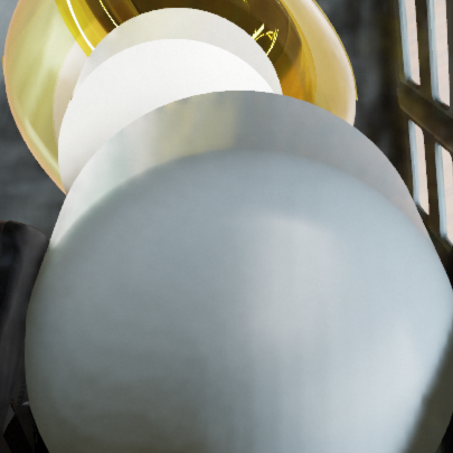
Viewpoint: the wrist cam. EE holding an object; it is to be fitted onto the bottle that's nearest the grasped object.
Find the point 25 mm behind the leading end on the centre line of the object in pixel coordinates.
(242, 397)

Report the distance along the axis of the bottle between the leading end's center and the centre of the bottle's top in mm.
Unclear when looking along the axis: probably 26 to 41 mm. A side view would settle it.

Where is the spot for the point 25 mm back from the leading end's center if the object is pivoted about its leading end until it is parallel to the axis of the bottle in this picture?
(246, 398)

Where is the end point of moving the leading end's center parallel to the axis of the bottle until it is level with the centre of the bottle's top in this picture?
(230, 175)

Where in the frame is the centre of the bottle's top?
(174, 159)

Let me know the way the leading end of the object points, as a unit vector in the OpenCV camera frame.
[0.02, -0.36, 0.93]

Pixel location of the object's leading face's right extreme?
(425, 278)

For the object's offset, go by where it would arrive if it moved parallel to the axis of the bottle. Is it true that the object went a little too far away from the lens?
Yes

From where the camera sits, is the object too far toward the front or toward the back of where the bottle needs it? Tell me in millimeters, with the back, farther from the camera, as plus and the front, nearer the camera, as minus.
+1.9 mm

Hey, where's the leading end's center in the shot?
(237, 275)

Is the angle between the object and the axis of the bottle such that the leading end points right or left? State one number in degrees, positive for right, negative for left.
1
